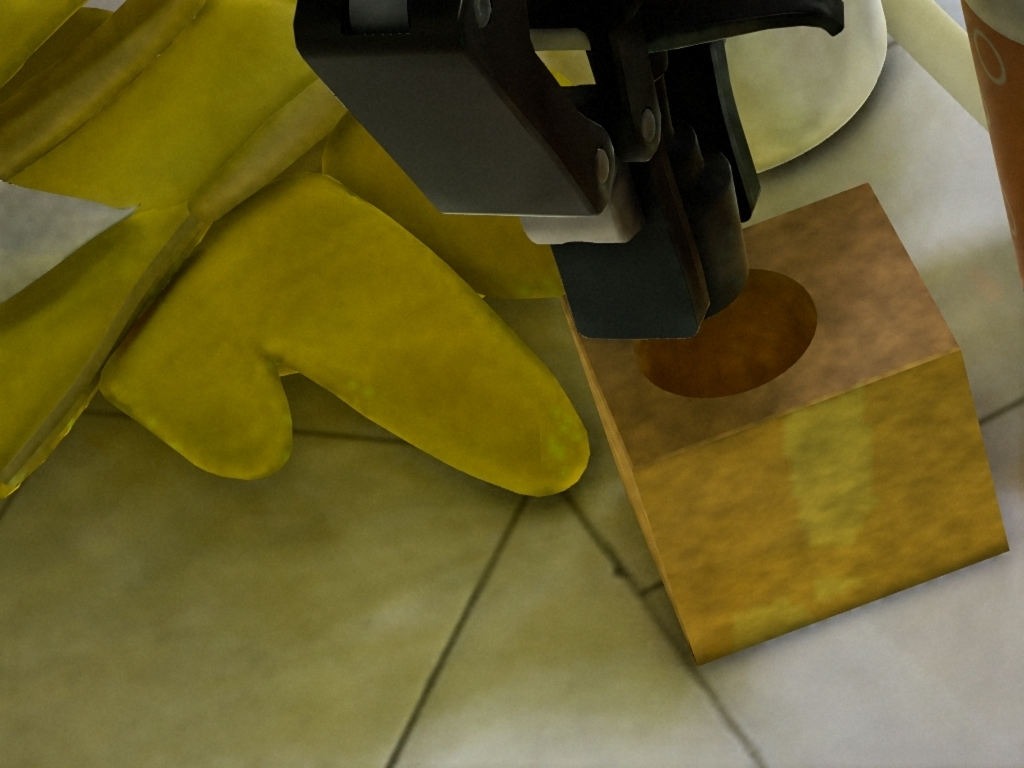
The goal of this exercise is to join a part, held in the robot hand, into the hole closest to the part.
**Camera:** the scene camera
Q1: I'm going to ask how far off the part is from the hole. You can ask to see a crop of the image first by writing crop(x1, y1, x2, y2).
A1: crop(524, 40, 1024, 540)
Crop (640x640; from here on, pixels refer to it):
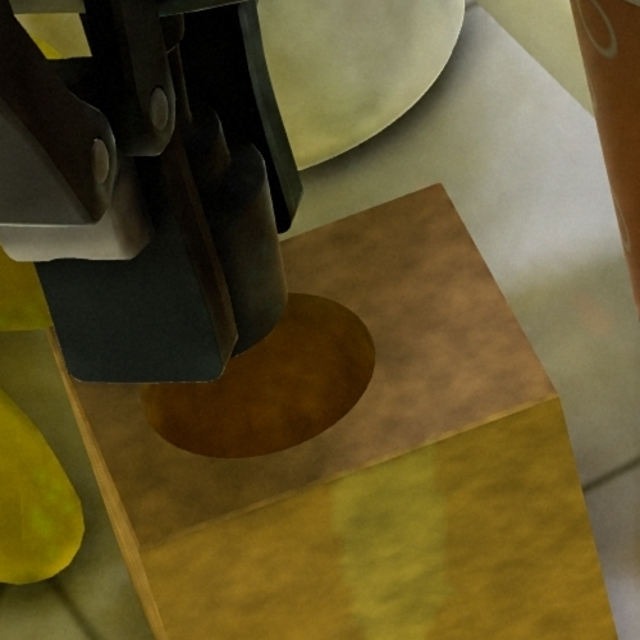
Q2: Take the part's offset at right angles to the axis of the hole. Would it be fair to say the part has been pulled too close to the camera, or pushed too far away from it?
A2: pulled
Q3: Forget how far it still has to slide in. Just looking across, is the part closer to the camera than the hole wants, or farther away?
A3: closer
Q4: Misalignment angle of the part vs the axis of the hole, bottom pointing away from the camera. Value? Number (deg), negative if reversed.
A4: -1
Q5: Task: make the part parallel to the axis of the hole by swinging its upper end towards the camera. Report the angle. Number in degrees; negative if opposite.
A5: 1
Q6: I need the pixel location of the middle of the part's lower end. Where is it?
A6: (187, 308)
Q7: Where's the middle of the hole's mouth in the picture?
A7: (257, 373)
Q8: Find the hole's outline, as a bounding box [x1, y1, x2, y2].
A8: [141, 292, 374, 458]
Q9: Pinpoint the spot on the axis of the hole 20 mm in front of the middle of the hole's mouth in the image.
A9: (223, 262)
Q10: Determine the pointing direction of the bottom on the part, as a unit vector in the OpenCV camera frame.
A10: [0.18, 0.75, 0.63]
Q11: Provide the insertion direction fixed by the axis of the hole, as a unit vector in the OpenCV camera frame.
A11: [0.26, 0.72, 0.65]
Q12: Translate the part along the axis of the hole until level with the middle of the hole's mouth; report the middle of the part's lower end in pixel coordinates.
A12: (215, 397)
